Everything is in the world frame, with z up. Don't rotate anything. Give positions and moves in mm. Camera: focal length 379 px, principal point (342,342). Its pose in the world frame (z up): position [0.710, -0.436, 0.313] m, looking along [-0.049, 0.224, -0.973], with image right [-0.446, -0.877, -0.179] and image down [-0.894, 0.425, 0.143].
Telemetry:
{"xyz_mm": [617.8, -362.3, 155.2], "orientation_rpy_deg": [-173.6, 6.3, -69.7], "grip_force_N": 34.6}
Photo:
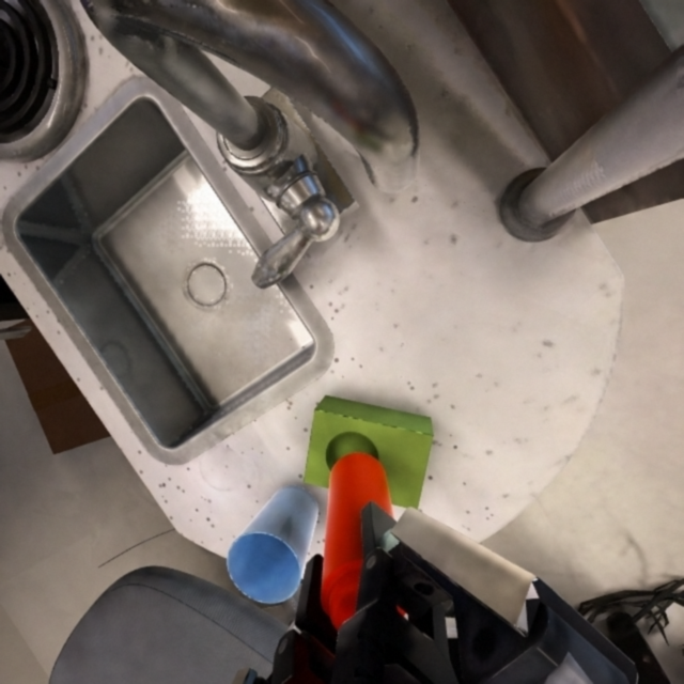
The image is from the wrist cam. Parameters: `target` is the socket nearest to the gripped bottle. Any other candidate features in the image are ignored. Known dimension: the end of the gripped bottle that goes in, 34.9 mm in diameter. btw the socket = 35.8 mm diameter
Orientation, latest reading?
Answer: [-173.6, 6.3, -69.7]

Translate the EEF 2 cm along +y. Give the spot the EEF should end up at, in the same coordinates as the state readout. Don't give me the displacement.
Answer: [617.8, -342.3, 155.2]

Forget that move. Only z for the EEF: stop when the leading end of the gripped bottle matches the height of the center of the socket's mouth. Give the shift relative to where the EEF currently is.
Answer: [0.0, 0.0, -16.6]
